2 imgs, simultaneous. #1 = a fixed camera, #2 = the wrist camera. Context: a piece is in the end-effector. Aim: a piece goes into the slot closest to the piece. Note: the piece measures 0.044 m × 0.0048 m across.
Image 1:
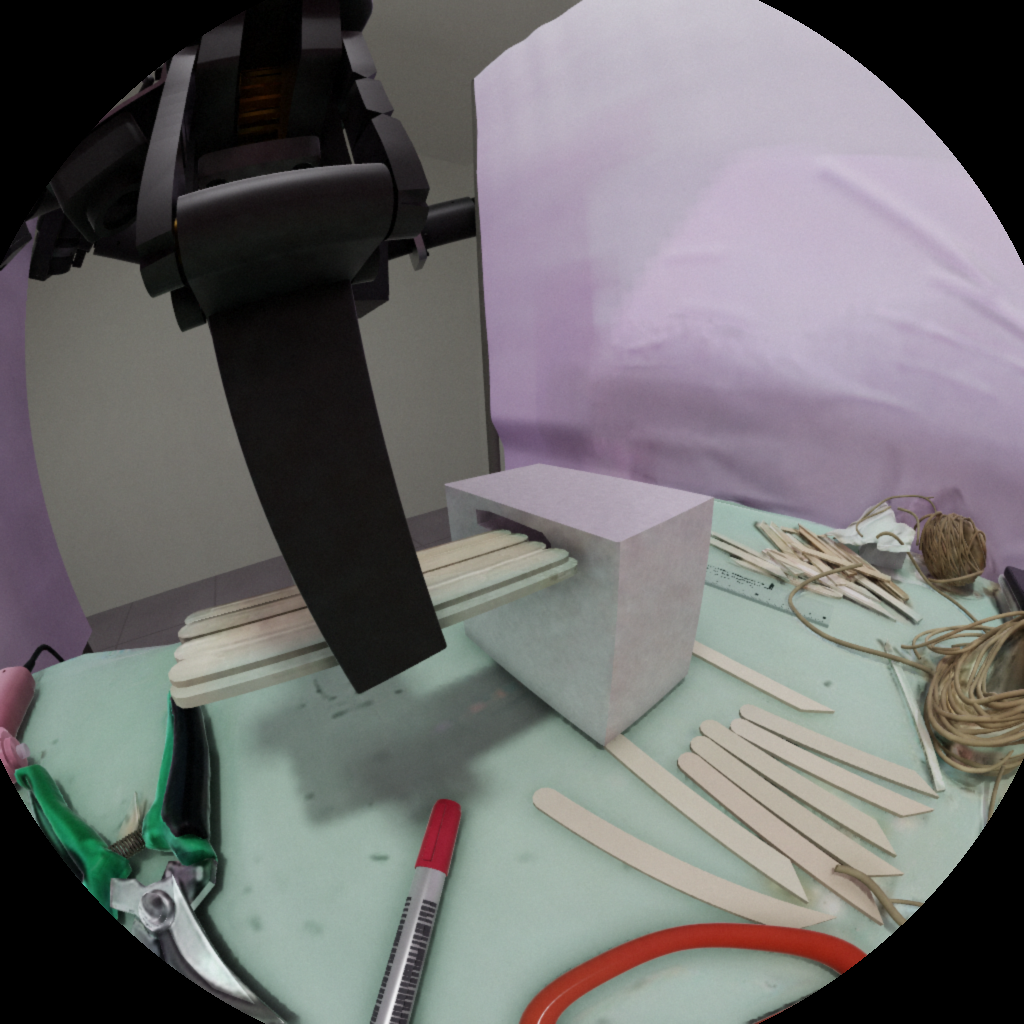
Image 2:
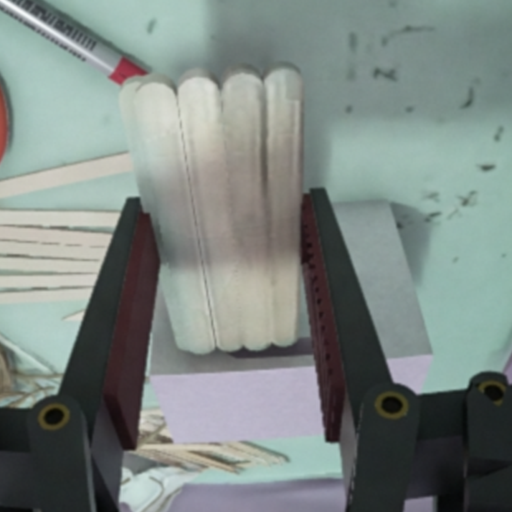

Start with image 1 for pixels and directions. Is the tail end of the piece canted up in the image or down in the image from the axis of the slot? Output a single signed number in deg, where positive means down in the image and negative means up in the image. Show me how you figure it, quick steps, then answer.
Leading end at [538, 545]
50 mm back along its center line: [397, 591]
If it were straight, that would be at [398, 594]
The difference has a component of 3.8 px up in the image
At about 3.6 px/mm, that's 3.8 / 3.6 = 1.1 mm
Its tail end leans asin(1.1 / 50) = 1° that way, so its leading end points down in the image
=> -1
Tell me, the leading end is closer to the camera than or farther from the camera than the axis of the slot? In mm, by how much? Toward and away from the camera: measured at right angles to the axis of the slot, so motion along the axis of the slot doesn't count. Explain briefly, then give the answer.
Image 1: leading end at [538, 545], slot at [509, 528]
Image 2: leading end at [238, 346], slot at [290, 347]
Let g be the gap along the axis, d the offset away from image 1's camera, and s the offset downward in image 1
s ≈ 9.0 mm
In image 1 it looks -7.6 mm out along the axis: 0.85 g + 0.53 d - 0.02 s = -7.6
In image 2 it looks -18.9 mm across the axis (right is positive): 0.86 d - 0.51 s = -18.9
Solving: g = 1.6 mm, d = -16.6 mm
=> closer, 16.6 mm
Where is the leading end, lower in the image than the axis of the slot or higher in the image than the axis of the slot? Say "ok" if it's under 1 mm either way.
lower
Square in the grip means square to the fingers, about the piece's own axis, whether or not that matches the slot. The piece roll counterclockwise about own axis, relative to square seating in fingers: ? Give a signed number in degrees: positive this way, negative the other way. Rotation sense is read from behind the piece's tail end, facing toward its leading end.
+3
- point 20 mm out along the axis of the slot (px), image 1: [462, 543]
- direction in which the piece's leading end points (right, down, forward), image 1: [0.81, -0.21, 0.55]
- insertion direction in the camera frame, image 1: [0.81, -0.23, 0.54]
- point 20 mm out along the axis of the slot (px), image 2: [290, 315]
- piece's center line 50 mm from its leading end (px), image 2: [228, 257]
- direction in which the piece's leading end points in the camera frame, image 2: [0.04, 0.71, 0.70]
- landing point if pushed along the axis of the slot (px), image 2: [239, 348]
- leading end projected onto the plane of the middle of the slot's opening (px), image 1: [541, 544]
